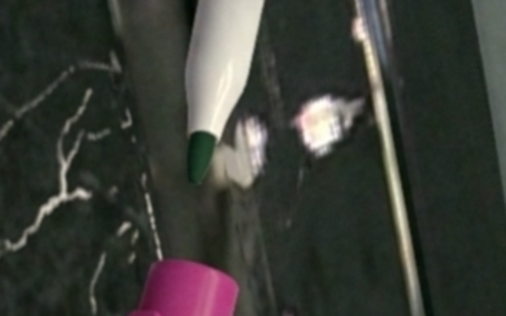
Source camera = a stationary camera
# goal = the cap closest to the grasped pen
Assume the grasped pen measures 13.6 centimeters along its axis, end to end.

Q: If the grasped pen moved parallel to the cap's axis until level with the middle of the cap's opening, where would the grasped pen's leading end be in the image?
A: (168, 279)

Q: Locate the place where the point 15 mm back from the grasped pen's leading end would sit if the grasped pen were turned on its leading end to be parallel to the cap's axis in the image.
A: (221, 78)

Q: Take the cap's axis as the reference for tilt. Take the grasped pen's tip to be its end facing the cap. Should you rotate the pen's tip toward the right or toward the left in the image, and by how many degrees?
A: Toward the left, 3°

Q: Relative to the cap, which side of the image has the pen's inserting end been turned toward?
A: Right

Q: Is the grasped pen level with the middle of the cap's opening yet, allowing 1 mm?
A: no

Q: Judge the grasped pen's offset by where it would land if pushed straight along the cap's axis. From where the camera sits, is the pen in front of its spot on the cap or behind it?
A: behind

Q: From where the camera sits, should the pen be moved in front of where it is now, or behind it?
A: in front

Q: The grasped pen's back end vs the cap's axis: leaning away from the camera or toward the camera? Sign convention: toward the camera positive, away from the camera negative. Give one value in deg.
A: -8

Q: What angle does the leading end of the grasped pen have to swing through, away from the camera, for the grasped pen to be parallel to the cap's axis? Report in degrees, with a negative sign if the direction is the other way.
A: 8

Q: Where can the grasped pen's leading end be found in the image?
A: (193, 184)

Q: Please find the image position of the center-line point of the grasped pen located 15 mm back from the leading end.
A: (213, 85)

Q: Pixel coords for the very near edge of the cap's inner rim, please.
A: (197, 265)

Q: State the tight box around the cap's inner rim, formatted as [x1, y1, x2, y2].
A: [157, 261, 232, 292]

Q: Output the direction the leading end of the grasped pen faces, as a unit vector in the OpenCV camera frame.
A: [-0.21, 0.85, -0.48]

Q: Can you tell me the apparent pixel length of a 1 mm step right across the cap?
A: 8.4

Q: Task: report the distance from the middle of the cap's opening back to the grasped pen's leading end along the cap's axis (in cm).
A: 1.29

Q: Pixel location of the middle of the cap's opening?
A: (194, 277)
